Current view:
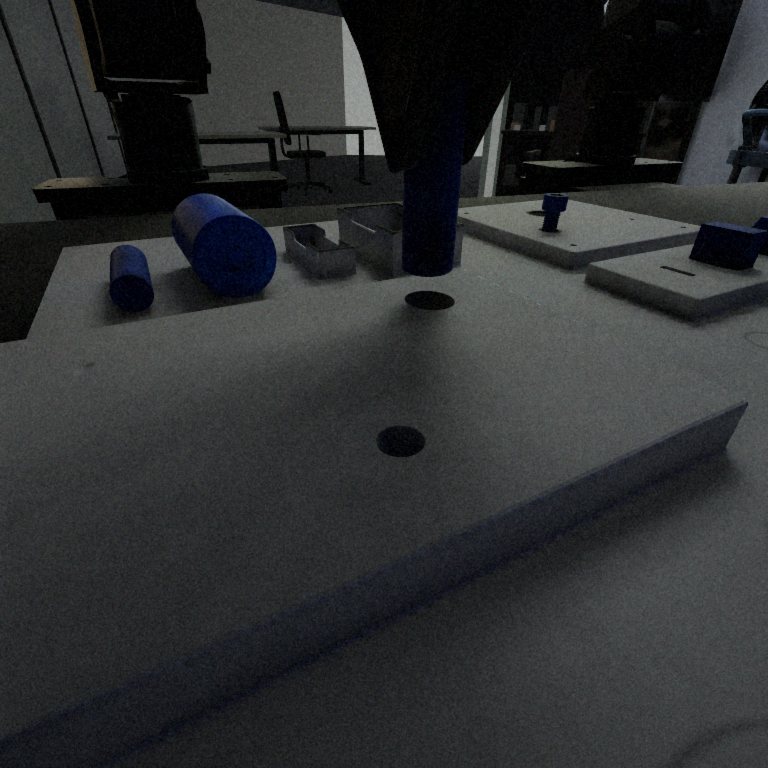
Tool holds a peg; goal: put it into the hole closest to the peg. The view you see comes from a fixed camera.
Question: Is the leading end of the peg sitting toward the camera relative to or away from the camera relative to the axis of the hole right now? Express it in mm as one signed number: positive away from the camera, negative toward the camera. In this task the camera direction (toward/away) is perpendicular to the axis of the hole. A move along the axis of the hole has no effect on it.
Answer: -0.8

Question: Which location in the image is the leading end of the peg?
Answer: [426, 269]

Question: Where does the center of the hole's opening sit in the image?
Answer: [430, 299]

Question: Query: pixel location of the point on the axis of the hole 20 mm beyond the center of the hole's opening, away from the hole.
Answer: [434, 236]

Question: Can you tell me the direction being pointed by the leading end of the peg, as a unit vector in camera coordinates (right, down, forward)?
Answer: [0.00, 0.84, 0.54]

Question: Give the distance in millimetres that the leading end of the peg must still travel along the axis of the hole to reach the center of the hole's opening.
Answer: 10.2 mm

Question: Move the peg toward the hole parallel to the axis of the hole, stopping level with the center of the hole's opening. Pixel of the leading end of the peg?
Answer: [425, 300]

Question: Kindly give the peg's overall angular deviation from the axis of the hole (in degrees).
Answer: 0 deg
